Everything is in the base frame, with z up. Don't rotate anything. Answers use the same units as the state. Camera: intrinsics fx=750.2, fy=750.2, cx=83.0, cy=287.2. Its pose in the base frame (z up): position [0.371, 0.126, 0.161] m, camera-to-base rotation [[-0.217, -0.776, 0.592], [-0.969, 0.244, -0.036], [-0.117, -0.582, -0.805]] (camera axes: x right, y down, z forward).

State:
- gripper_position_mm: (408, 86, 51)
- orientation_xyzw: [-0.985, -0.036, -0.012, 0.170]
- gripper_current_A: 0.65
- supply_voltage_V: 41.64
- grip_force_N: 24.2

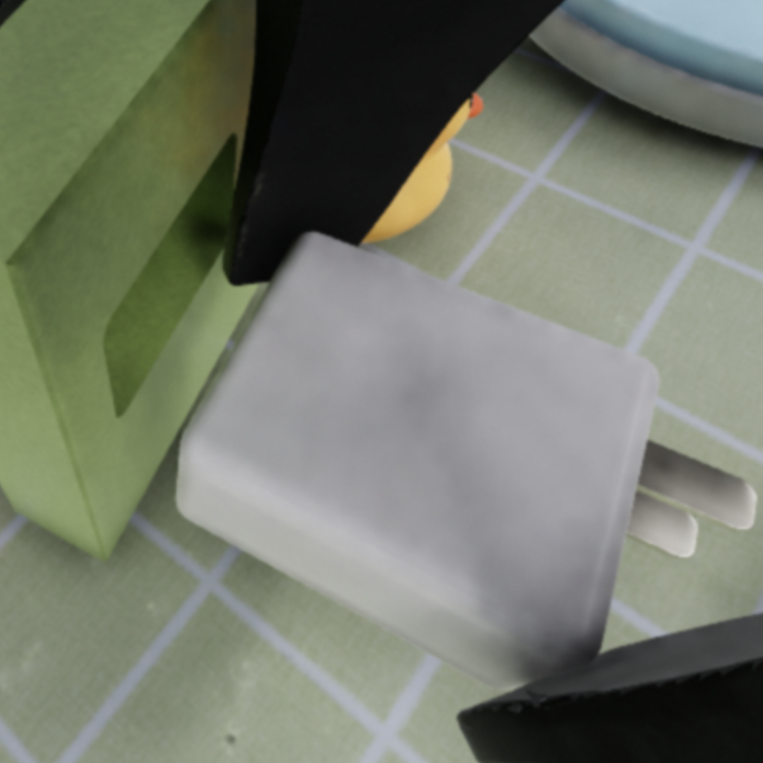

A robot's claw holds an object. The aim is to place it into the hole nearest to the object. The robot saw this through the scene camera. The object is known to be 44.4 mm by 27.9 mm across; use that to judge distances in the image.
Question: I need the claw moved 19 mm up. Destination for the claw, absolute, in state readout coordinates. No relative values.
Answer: (408, 86, 70)
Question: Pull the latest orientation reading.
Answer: [-0.985, -0.036, -0.012, 0.170]
